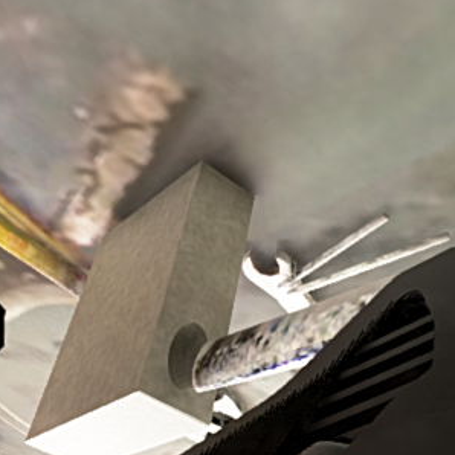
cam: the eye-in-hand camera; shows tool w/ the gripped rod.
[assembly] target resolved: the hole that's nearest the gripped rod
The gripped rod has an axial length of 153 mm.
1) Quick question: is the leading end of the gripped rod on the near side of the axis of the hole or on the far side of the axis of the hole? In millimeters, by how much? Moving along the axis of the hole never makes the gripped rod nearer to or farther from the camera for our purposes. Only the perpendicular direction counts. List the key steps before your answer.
Leading end at (203, 366), hole at (188, 355)
Gap along the axis ≈ 1.4 mm
Pushed straight in, it lands at (200, 368)
Its miss has a component of 5.9 px to the far side
Scale that way ≈ 3.18 px/mm
Offset = 5.9 / 3.18 = 1.9 mm
Answer: far side, 1.9 mm
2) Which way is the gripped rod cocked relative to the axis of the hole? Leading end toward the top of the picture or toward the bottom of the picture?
up
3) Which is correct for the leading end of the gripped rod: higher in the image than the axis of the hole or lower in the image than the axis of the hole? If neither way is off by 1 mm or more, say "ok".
lower
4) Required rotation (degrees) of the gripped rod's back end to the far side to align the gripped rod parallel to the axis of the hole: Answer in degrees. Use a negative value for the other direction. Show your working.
Leading end at (203, 366)
30 mm back along its center line: (280, 342)
If it were straight, that would be at (286, 330)
The difference has a component of 10.2 px to the near side
At about 3.17 px/mm, that's 10.2 / 3.17 = 3.2 mm
Its back end leans asin(3.2 / 30) = 6° that way, so its leading end points to the far side
Answer: 6
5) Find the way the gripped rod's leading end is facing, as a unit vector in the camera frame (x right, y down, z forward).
[-0.58, 0.38, 0.72]
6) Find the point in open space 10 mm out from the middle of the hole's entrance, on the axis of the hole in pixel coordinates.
(213, 343)
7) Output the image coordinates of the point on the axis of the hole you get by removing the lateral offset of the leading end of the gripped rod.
(192, 353)
